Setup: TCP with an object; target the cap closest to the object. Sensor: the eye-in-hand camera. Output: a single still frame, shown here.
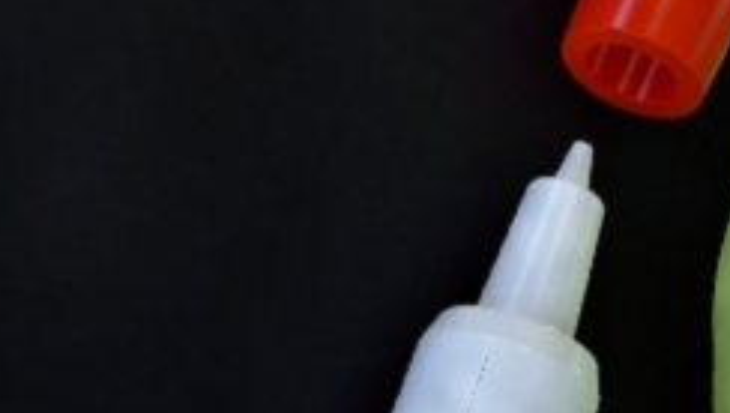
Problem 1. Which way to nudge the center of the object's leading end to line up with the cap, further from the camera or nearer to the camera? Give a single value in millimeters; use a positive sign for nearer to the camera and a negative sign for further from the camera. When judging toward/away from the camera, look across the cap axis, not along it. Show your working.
Leading end at (583, 145), cap at (630, 74)
Gap along the axis ≈ 9.0 mm
Pushed straight in, it lands at (614, 75)
Its miss has a component of 7.8 px further from the camera
Scale that way ≈ 4.63 px/mm
Offset = 7.8 / 4.63 = 1.7 mm
Final answer: 1.7
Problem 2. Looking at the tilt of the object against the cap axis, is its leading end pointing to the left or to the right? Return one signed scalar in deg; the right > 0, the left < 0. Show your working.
Leading end at (583, 145)
20 mm back along its center line: (525, 322)
If it were straight, that would be at (509, 315)
The difference has a component of 17.2 px to the right
At about 10.37 px/mm, that's 17.2 / 10.37 = 1.7 mm
Its rear end leans asin(1.7 / 20) = 5° that way, so its leading end points to the left
Final answer: -5
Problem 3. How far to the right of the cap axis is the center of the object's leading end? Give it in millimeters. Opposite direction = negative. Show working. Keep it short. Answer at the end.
Leading end at (583, 145), cap at (630, 74)
Gap along the axis ≈ 9.0 mm
Pushed straight in, it lands at (614, 75)
Its miss has a component of 15.0 px to the left
Scale that way ≈ 9.37 px/mm
Offset = 15.0 / 9.37 = 1.6 mm
Final answer: -1.6
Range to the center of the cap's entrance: 14.9 cm
